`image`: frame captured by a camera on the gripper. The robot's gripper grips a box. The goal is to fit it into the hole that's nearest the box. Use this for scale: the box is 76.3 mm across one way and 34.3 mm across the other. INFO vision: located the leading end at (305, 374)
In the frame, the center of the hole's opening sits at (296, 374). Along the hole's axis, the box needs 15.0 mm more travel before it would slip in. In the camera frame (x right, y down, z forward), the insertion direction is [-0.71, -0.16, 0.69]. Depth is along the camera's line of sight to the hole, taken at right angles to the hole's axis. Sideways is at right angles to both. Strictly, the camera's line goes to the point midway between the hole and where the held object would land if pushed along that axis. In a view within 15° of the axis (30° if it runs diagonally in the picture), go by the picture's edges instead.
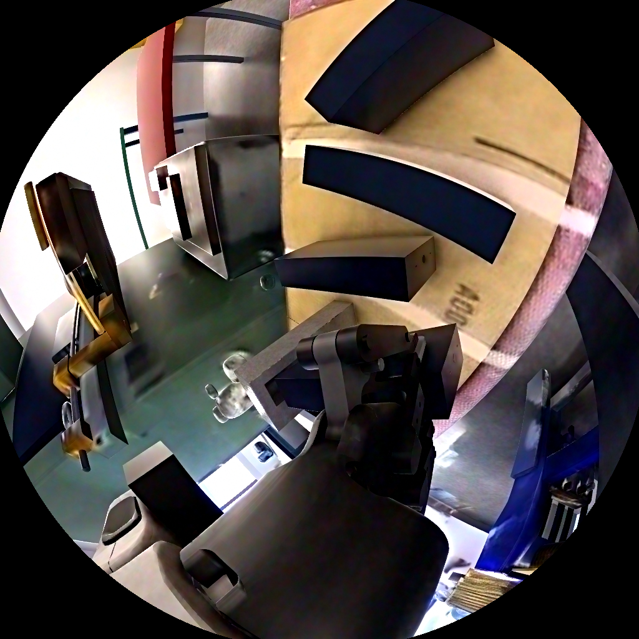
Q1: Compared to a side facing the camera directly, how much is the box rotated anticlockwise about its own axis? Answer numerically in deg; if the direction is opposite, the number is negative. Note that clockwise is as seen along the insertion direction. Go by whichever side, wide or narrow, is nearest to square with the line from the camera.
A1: 29
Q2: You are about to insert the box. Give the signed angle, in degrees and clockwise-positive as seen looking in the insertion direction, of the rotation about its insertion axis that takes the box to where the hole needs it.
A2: -10°
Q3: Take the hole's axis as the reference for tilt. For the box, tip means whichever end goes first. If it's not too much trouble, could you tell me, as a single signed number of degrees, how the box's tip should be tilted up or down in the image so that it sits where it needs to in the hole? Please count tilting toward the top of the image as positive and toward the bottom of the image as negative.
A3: +18°
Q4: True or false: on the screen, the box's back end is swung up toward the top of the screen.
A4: True
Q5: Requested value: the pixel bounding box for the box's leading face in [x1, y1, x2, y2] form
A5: [273, 346, 331, 407]
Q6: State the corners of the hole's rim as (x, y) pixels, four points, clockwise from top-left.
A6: (264, 384), (315, 343), (322, 366), (276, 406)
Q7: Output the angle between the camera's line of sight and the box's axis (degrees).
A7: 42°
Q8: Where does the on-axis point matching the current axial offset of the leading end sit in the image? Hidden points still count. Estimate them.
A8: (304, 379)
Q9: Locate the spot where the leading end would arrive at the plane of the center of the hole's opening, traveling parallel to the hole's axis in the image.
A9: (297, 370)
